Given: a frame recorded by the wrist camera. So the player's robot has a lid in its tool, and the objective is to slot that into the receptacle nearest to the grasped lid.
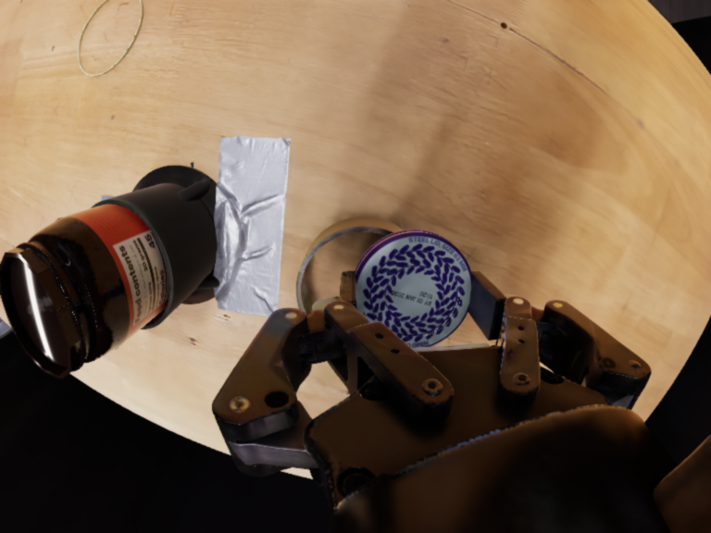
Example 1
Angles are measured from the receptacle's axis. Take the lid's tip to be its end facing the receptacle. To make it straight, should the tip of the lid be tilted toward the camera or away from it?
The tip should be tilted 4° toward the camera.
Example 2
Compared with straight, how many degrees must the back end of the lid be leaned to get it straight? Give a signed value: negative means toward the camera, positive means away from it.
+4°
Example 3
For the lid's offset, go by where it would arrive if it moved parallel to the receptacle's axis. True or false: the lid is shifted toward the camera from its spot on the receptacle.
True
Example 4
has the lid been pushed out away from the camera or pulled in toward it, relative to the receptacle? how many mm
pulled in toward the camera, 5.6 mm
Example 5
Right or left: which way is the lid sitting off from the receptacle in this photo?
right
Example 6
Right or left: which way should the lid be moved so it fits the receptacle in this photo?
left
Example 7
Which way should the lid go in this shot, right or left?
It should go left.
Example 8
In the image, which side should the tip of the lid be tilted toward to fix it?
Right
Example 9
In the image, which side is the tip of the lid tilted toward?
Left
